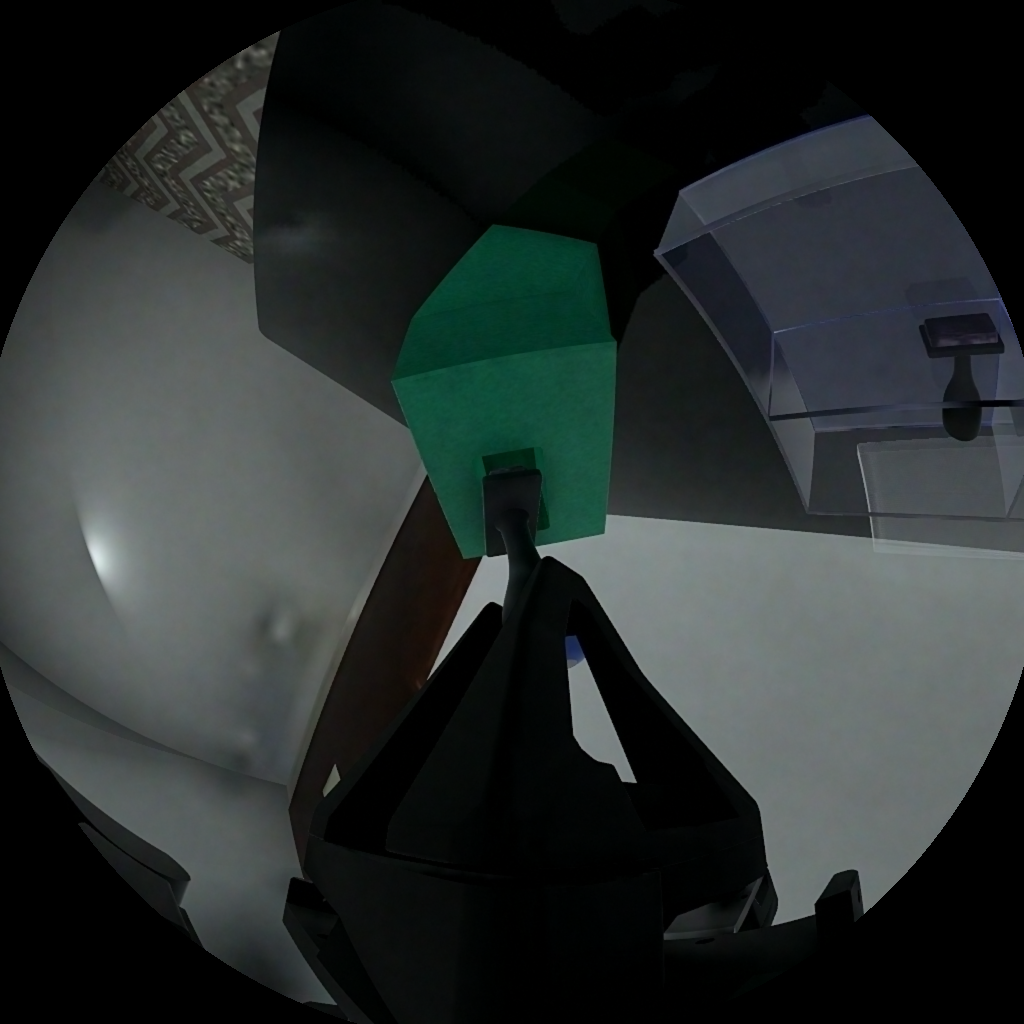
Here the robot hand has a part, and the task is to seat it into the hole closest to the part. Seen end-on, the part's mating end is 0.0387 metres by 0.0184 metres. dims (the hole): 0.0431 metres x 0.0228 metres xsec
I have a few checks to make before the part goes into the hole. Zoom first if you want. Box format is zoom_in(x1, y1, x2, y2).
zoom_in(380, 330, 630, 580)
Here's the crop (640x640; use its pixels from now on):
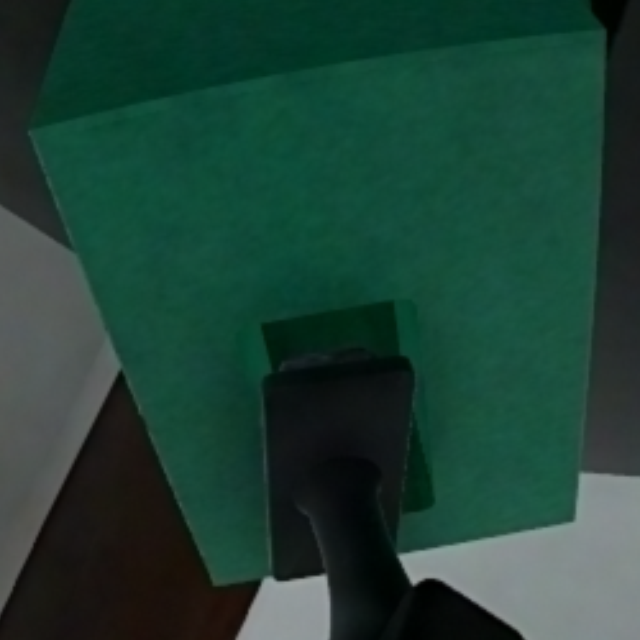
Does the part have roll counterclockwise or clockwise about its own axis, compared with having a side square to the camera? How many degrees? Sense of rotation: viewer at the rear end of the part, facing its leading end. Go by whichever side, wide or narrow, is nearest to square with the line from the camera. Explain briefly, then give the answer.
Across its leading end, its midline runs from (279, 448) to (368, 435)
Square to the camera, that would run from (280, 455) to (367, 428)
So it's rolled about 12° clockwise
Answer: Clockwise, 12°
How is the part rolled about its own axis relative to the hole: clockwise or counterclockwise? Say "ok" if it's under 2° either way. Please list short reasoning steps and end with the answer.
Across its leading end, its midline runs from (279, 448) to (368, 435)
Matched to the hole, that would run from (280, 453) to (367, 430)
So it's rolled about 9° clockwise
Answer: Clockwise
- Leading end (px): (324, 442)
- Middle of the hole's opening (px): (346, 429)
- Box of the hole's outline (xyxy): [232, 296, 435, 533]
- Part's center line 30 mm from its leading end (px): (380, 624)
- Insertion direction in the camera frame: [-0.12, -0.75, 0.65]
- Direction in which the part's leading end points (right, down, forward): [-0.23, -0.73, 0.65]
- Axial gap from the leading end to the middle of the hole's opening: 2.3 mm
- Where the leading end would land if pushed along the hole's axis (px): (322, 430)
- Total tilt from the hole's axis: 6°
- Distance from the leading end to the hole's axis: 3.3 mm
